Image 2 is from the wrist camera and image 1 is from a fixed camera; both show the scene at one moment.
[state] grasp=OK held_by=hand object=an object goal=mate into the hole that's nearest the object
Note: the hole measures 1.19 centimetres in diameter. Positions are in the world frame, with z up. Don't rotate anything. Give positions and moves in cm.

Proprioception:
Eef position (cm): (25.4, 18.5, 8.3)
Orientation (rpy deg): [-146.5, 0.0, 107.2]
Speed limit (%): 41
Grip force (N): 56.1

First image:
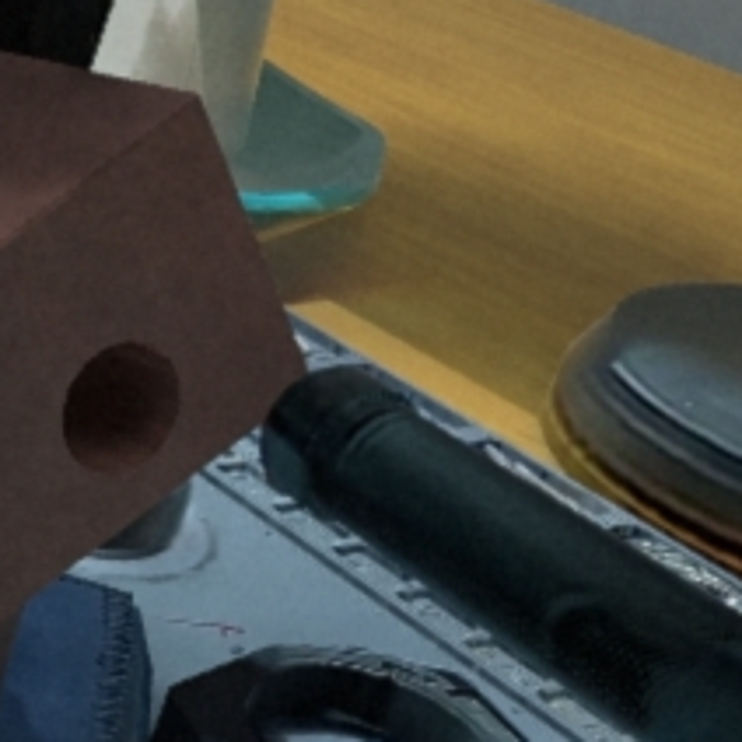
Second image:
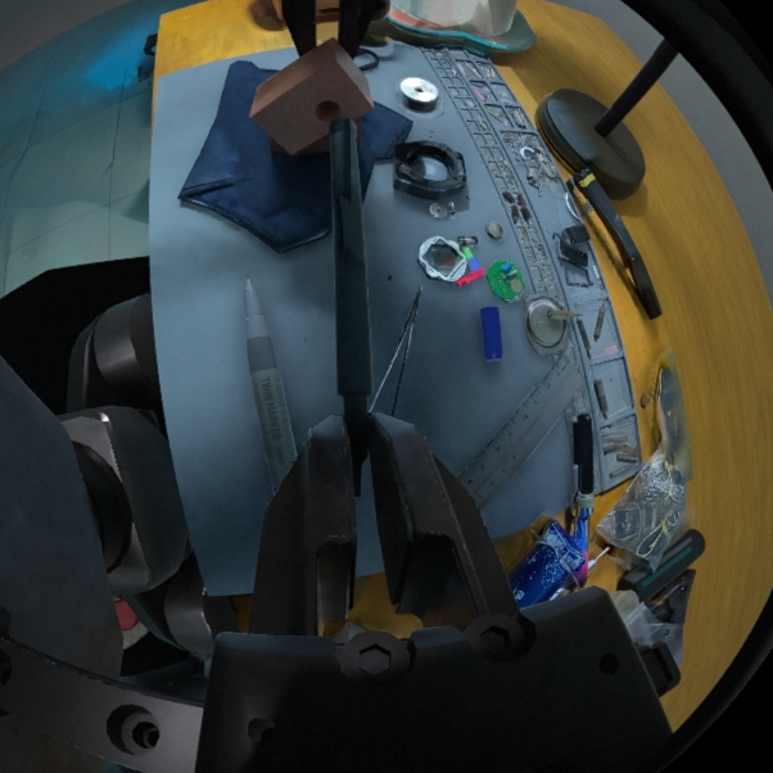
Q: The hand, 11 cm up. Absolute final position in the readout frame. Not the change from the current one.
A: (25.4, 18.5, 19.3)
